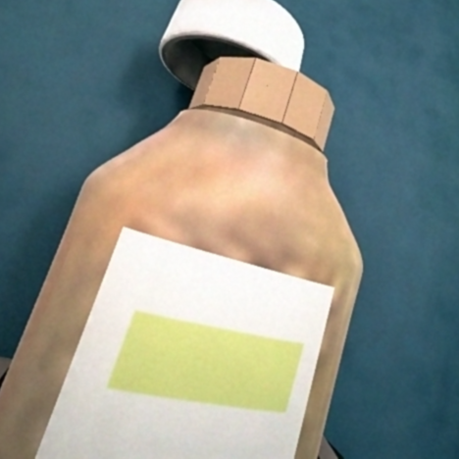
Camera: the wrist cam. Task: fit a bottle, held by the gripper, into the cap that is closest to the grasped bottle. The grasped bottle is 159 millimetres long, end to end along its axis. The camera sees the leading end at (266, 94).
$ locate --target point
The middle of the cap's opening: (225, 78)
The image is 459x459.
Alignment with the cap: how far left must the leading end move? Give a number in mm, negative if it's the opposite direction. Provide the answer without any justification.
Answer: +12.4
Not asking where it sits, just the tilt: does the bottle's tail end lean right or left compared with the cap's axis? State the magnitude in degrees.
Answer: 1.5° left
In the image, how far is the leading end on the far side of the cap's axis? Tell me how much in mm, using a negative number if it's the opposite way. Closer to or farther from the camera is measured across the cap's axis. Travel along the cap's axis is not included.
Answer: -8.8
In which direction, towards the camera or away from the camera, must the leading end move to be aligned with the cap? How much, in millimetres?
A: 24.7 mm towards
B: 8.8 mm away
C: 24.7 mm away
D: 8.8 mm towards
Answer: B
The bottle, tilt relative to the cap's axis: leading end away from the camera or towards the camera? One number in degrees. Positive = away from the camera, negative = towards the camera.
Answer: -2.9
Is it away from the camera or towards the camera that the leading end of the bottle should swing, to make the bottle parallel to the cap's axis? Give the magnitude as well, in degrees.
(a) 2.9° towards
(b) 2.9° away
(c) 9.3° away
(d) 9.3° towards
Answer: b
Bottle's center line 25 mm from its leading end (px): (237, 183)
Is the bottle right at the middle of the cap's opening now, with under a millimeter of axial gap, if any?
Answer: No
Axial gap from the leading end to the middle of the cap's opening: 4.8 mm
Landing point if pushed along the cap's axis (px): (271, 78)
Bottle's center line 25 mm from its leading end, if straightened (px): (240, 183)
